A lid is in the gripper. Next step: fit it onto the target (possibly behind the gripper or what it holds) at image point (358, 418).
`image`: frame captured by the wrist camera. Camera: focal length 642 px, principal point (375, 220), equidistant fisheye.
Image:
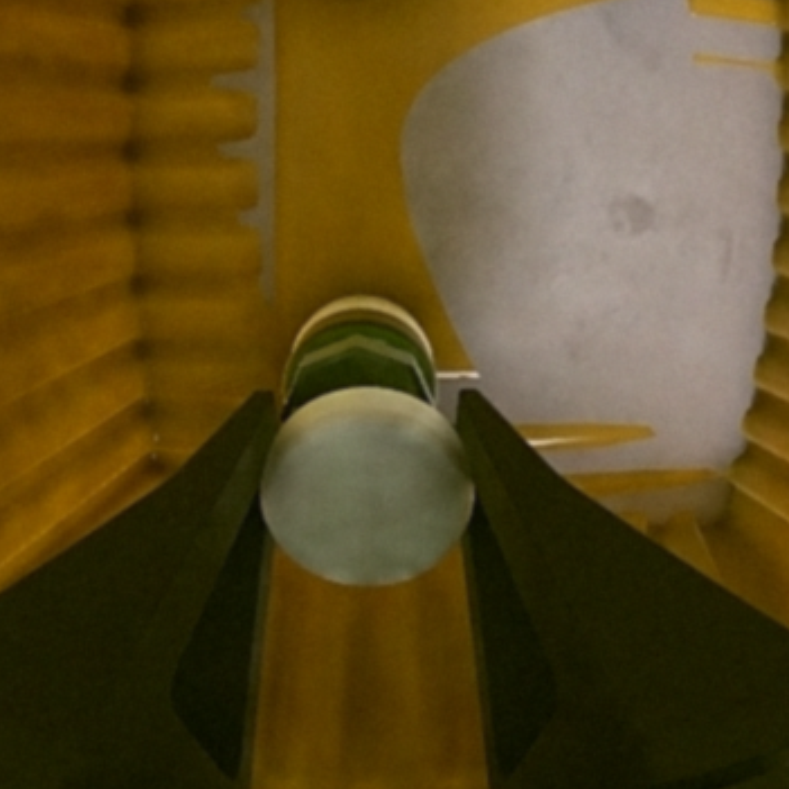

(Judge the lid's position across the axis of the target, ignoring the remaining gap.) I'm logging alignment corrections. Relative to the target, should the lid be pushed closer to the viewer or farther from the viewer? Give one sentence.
It should be pushed closer to the viewer.
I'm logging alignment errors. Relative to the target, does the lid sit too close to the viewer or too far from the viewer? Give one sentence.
It sits too far from the viewer.
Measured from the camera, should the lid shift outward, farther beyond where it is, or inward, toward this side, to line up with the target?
Inward
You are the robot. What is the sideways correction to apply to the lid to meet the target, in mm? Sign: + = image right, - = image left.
-1.8 mm
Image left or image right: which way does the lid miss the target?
Image right
